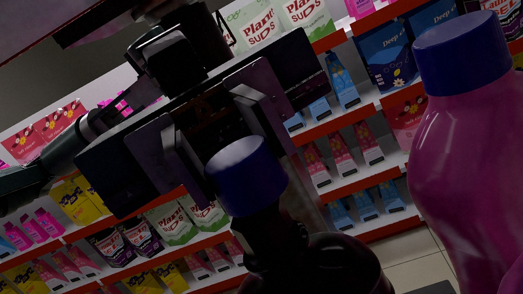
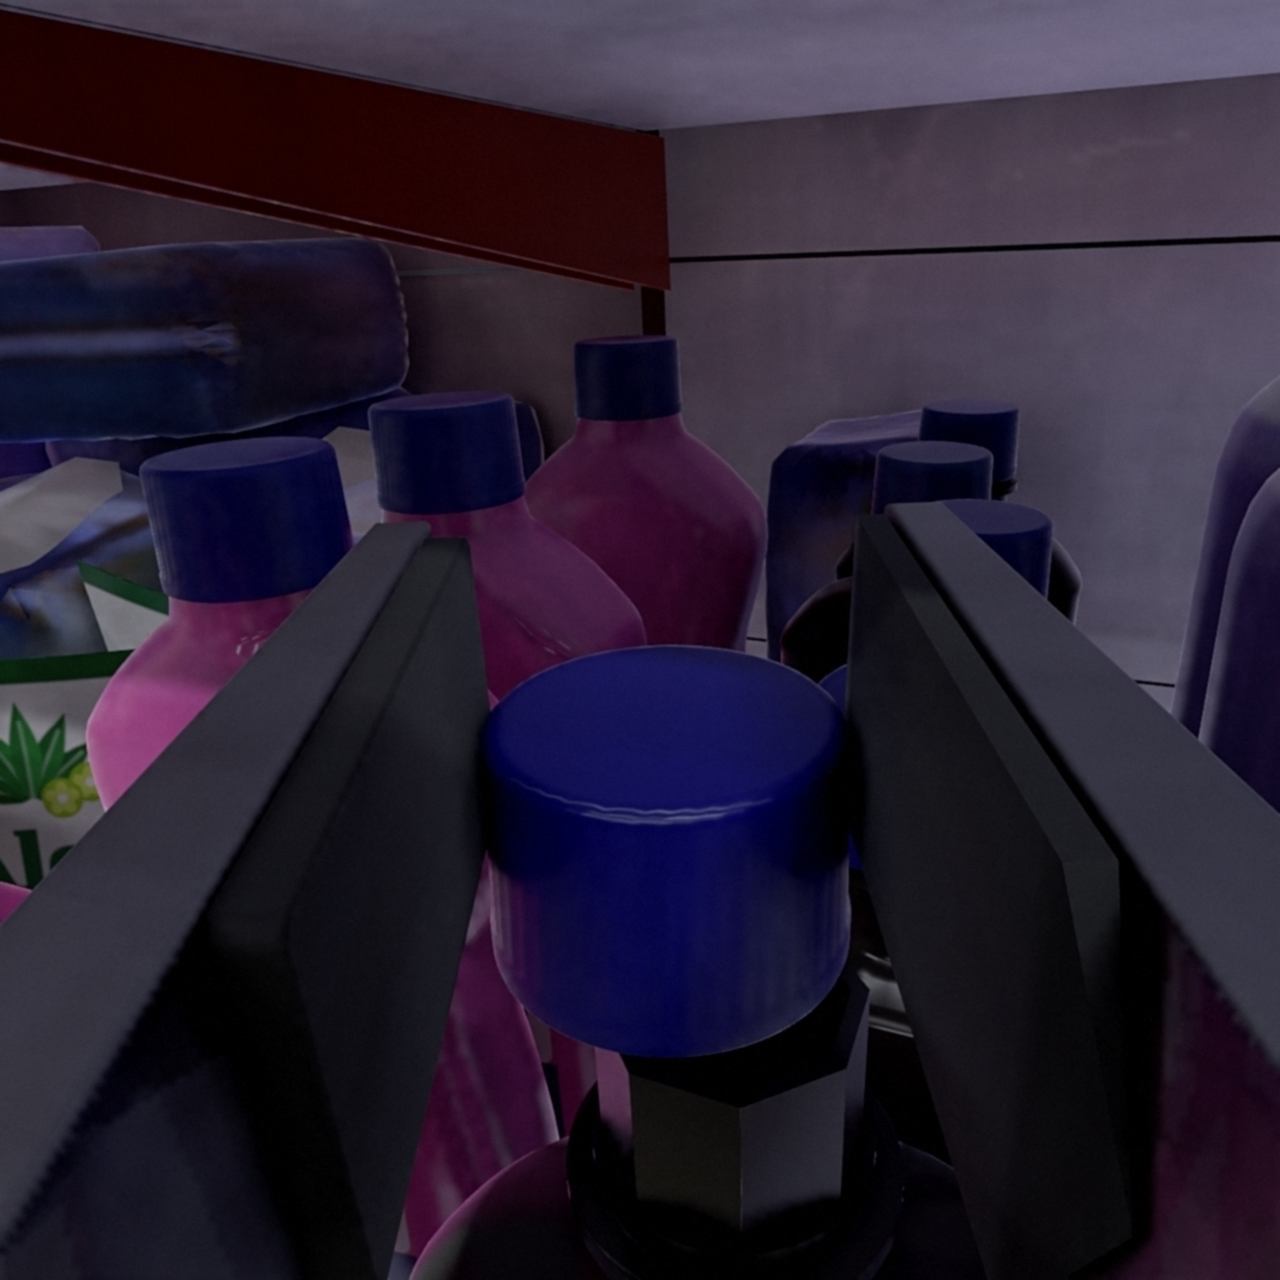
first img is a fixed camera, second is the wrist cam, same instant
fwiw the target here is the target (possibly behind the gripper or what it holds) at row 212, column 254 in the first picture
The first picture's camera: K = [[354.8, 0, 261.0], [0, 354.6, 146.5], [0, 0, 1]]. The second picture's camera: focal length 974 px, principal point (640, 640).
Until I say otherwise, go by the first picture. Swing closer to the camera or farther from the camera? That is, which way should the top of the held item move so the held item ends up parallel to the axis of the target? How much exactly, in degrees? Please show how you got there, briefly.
Leading end at (256, 192)
10 mm back along its center line: (244, 172)
If it were straight, that would be at (244, 172)
The difference has a component of 0.1 px farther from the camera
At about 1.01 px/mm, that's 0.1 / 1.01 = 0.1 mm
Its top leans asin(0.1 / 10) = 1° that way, so its leading end points closer to the camera
So: 1° closer
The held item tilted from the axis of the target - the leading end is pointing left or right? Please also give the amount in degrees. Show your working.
Leading end at (256, 192)
10 mm back along its center line: (244, 172)
If it were straight, that would be at (244, 172)
The difference has a component of 0.2 px left
At about 2.61 px/mm, that's 0.2 / 2.61 = 0.1 mm
Its top leans asin(0.1 / 10) = 1° that way, so its leading end points right
So: 1° right
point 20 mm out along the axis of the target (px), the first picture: (230, 172)
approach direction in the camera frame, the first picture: [0.46, 0.82, 0.35]
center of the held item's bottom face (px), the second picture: (670, 921)
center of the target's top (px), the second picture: (730, 991)
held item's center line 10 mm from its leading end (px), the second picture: (666, 817)
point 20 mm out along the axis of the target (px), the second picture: (727, 784)
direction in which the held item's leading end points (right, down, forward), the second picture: [0.04, 0.92, 0.40]
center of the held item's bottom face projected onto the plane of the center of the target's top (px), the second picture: (673, 990)
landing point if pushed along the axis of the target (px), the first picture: (265, 206)
